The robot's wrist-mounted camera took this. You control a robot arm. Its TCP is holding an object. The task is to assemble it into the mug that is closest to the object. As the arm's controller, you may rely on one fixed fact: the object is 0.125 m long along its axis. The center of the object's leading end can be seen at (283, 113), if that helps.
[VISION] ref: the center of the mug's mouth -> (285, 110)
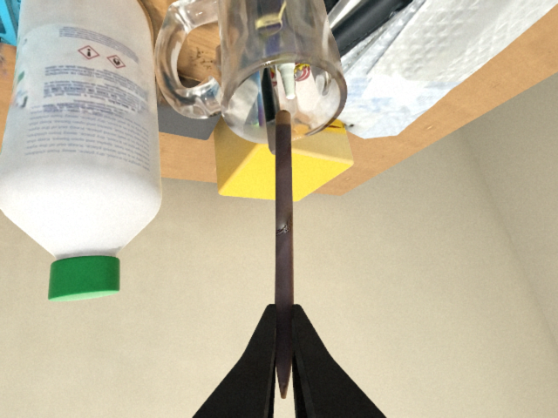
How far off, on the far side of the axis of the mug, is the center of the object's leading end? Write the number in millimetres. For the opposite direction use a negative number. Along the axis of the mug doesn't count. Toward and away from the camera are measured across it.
-15
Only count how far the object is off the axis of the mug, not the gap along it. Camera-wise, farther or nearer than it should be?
Nearer
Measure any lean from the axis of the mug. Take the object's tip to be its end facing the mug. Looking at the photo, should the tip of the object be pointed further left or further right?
It should be pointed further left.
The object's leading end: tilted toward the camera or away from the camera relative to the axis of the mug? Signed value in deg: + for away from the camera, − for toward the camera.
1
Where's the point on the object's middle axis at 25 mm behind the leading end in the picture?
(283, 156)
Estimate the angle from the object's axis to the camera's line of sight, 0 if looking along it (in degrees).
51
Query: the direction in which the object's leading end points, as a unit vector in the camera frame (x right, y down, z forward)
[0.00, -0.94, 0.33]
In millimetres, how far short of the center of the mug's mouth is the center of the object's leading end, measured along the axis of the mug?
13 mm
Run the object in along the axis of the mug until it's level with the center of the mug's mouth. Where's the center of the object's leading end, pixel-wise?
(279, 92)
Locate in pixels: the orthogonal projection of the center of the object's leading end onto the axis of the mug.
(288, 129)
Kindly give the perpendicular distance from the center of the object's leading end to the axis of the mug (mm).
15
